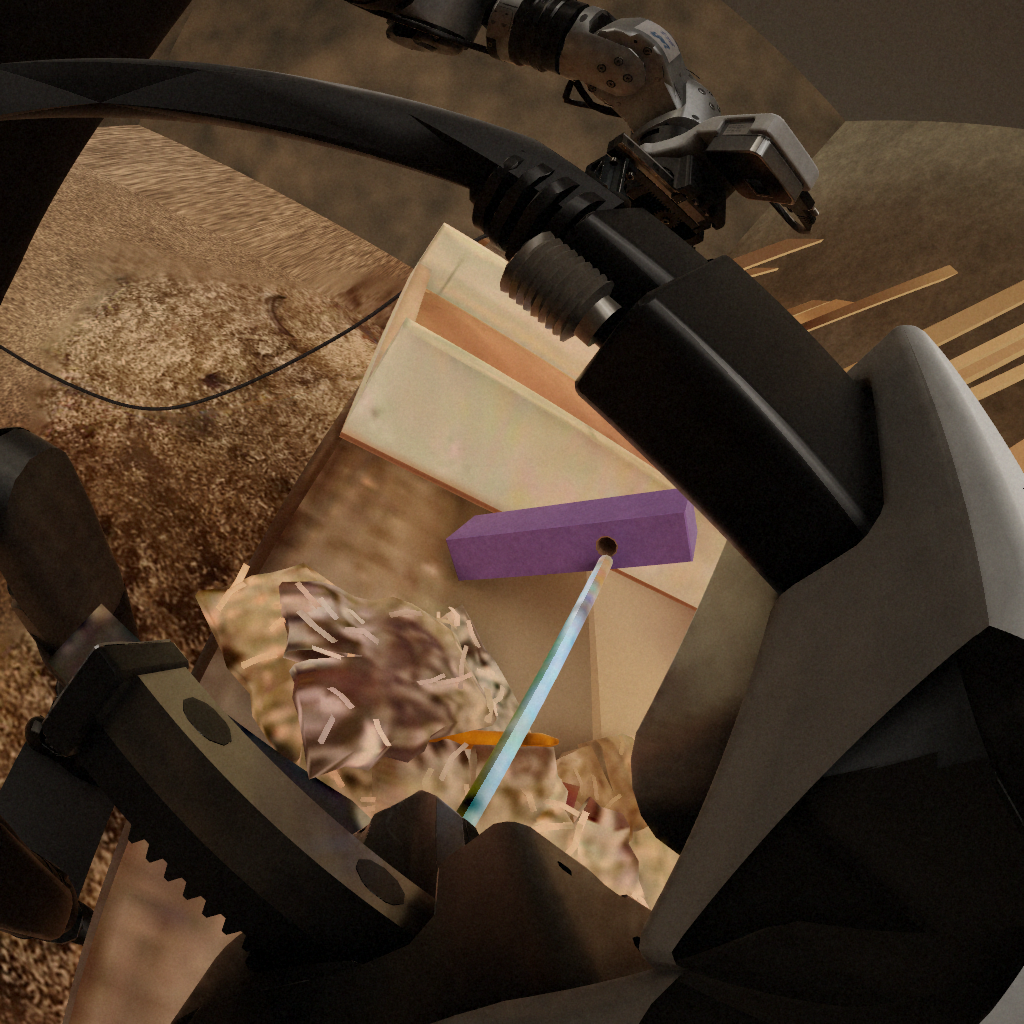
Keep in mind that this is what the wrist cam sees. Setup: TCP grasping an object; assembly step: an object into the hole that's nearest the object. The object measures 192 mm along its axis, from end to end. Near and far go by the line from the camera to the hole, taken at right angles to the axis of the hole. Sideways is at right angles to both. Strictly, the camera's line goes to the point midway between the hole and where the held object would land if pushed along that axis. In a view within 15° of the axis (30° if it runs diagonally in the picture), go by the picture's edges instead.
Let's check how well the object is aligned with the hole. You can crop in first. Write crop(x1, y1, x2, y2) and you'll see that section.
crop(550, 500, 650, 600)
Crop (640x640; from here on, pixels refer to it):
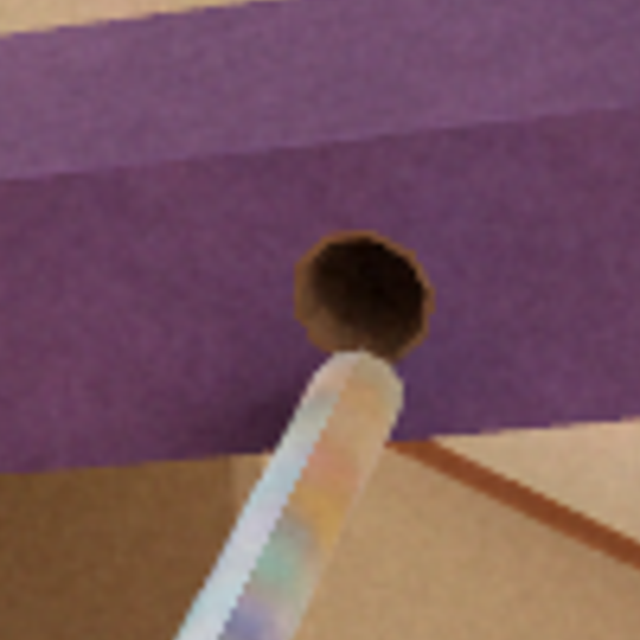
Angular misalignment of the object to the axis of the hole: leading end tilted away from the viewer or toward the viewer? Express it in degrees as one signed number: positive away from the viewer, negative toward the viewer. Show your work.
Leading end at [363, 383]
30 mm back along its center line: [268, 572]
If it were straight, that would be at [260, 580]
The difference has a component of 11.6 px toward the viewer
At about 13.26 px/mm, that's 11.6 / 13.26 = 0.9 mm
Its back end leans asin(0.9 / 30) = 2° that way, so its leading end points away from the viewer
=> 2
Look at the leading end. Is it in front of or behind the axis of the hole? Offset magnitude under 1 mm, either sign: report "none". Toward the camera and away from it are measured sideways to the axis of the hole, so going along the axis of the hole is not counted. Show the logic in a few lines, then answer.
Leading end at [363, 383], hole at [362, 298]
Gap along the axis ≈ 1.9 mm
Pushed straight in, it lands at [368, 372]
Its miss has a component of 61.9 px away from the viewer
Scale that way ≈ 12.34 px/mm
Offset = 61.9 / 12.34 = 5.0 mm
=> behind
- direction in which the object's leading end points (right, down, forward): [0.36, -0.32, 0.88]
